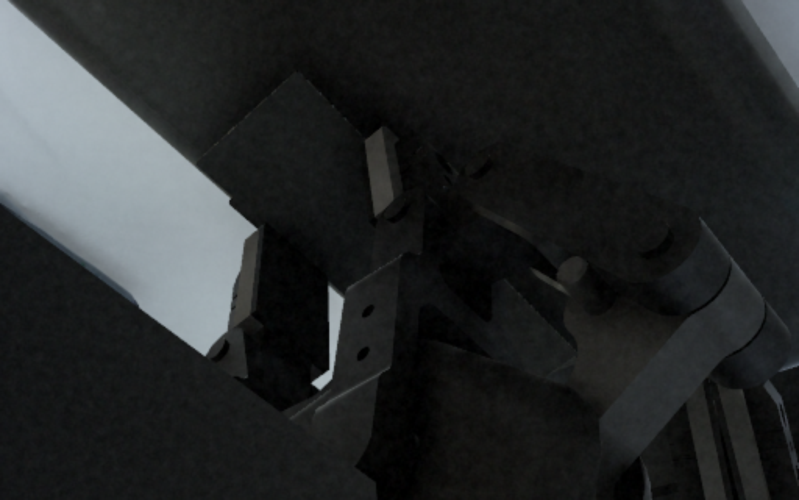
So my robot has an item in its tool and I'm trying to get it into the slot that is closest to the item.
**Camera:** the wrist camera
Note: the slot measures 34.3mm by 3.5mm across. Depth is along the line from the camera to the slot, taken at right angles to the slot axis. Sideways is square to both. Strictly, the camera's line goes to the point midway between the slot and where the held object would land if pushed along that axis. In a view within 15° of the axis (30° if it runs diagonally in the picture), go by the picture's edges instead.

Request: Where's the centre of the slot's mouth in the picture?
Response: (687, 484)

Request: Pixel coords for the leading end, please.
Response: (530, 386)

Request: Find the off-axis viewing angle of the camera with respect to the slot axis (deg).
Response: 42

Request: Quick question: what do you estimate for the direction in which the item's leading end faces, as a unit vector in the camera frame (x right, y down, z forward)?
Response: [0.65, 0.62, 0.44]

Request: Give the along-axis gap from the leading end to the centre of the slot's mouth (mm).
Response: 62.8

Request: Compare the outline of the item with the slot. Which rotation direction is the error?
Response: Counterclockwise

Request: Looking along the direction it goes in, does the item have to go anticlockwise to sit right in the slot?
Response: No

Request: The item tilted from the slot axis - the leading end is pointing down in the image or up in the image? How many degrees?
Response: 1 degree up

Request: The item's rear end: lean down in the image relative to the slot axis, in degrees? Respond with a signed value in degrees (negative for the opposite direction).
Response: 1

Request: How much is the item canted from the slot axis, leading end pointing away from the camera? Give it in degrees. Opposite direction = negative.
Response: 1

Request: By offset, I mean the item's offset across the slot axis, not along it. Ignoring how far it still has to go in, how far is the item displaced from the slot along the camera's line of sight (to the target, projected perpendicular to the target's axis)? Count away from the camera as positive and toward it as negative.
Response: +5.3 mm

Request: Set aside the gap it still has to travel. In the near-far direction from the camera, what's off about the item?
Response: It's too far from the camera.

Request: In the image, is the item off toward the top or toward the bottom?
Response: Bottom

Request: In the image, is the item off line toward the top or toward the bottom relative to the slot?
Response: Toward the bottom

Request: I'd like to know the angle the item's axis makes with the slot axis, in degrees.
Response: 1
